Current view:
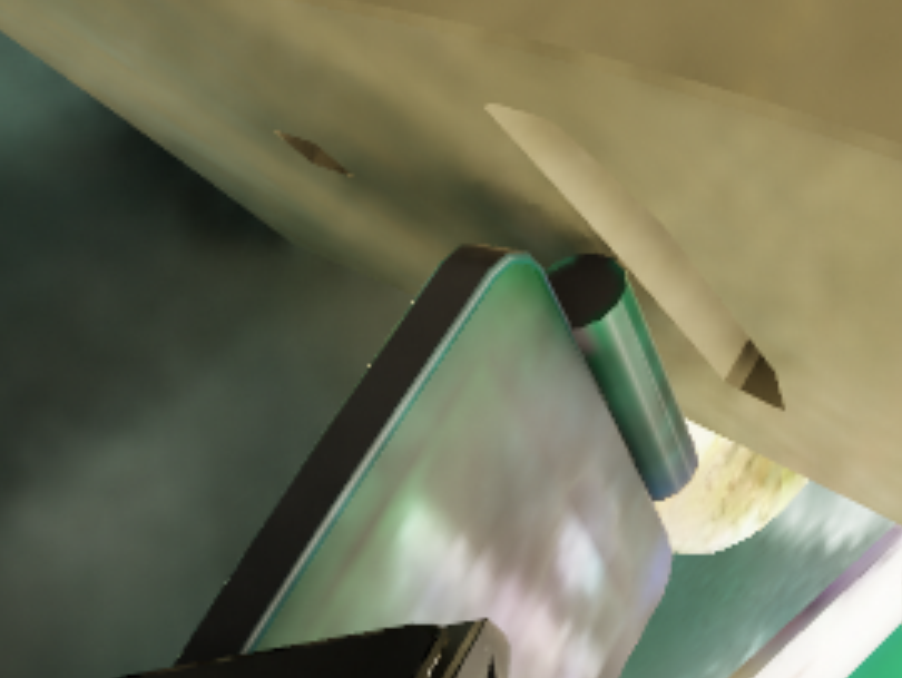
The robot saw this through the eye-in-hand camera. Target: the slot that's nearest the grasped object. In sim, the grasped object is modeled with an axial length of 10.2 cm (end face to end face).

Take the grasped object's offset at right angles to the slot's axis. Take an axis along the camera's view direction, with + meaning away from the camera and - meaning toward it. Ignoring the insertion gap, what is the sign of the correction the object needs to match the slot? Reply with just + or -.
-
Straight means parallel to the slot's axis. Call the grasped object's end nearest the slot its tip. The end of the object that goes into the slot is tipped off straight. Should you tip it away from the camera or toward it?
toward
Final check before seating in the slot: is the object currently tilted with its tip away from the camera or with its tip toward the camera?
It is tilted with its tip 18° away from the camera.
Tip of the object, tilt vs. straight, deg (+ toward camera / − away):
-18°
